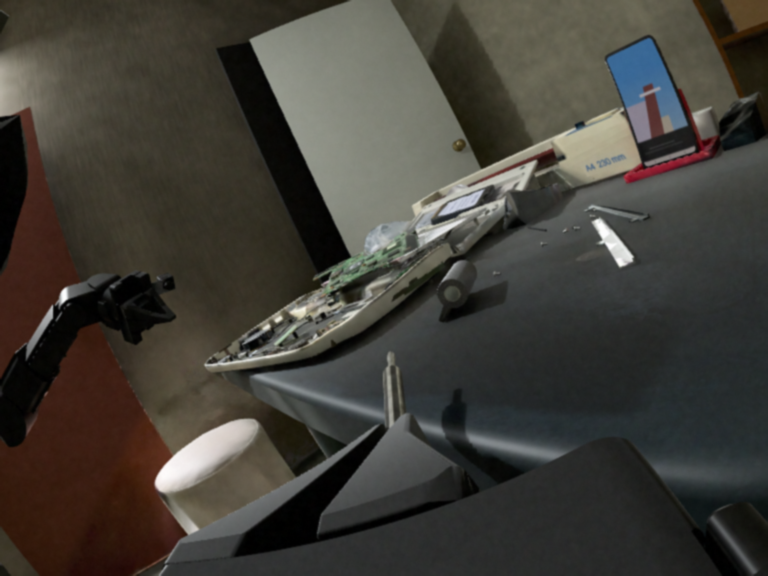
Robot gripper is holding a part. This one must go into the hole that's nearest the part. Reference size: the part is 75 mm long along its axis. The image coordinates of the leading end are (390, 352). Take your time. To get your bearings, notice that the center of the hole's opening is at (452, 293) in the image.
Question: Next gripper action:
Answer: Tilt the part's rear end 21° to the left and 3° toward the top of the picture, pivoting on its leading end. Move the part 9.1 mm to the right and 3.0 mm toward the bottom of the picture. Then guide it straight in.
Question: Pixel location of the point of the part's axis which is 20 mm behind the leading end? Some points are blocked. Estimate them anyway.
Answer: (393, 380)
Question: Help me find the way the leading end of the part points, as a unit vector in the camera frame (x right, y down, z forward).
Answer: [-0.03, -0.38, 0.93]
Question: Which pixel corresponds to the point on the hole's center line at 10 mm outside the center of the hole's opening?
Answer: (449, 299)
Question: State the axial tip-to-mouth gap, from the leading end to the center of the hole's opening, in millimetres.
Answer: 88.1 mm
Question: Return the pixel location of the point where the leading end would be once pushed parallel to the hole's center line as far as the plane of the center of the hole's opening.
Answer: (437, 287)
